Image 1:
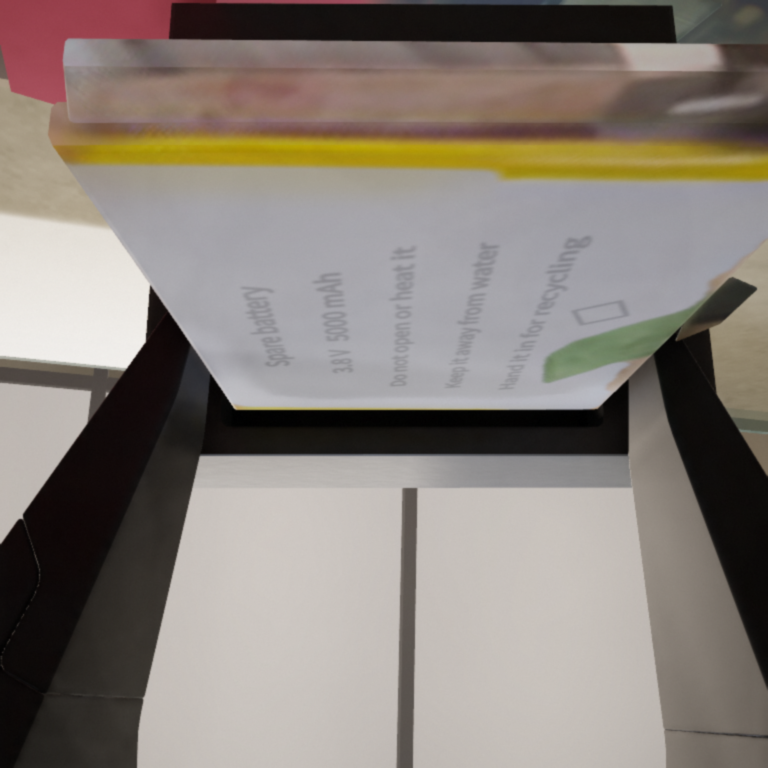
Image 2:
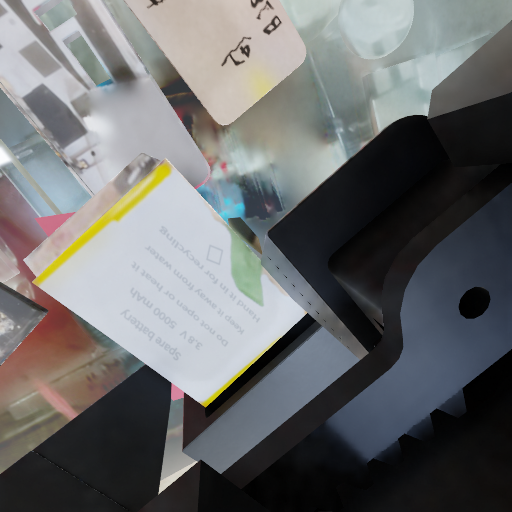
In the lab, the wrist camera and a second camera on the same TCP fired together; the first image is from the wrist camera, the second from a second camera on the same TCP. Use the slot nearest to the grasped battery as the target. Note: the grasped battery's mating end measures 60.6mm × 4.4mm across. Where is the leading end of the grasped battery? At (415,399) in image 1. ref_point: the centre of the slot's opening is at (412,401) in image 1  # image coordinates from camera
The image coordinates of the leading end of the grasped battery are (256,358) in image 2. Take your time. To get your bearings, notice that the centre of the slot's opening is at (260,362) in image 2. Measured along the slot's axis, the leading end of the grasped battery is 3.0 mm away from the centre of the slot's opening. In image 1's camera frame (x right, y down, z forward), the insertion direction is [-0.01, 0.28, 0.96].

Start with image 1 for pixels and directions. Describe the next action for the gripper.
It's lined up and straight, so slide it straight in.
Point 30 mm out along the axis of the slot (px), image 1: (421,345)
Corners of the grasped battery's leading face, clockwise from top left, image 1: (240,386), (590,387), (591,412), (239,411)
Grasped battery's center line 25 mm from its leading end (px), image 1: (421,353)
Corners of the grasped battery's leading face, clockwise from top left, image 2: (206,399), (304,311), (308,315), (207,407)
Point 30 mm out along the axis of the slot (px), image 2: (213,320)
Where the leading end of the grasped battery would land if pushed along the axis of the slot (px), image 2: (260,362)
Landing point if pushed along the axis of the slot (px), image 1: (414,403)

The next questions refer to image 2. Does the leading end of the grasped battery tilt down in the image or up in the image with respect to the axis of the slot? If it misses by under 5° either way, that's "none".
none
